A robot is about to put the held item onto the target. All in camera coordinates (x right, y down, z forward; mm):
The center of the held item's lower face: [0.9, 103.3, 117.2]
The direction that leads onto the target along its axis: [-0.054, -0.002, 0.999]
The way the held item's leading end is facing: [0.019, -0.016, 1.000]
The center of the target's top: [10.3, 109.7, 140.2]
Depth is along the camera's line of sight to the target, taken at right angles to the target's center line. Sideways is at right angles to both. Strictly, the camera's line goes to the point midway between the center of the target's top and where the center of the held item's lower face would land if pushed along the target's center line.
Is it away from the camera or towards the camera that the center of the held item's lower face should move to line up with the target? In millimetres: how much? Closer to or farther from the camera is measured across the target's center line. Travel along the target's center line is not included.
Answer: 8 mm away
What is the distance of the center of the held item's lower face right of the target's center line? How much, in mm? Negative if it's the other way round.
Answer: -10
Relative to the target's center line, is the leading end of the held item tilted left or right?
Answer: right
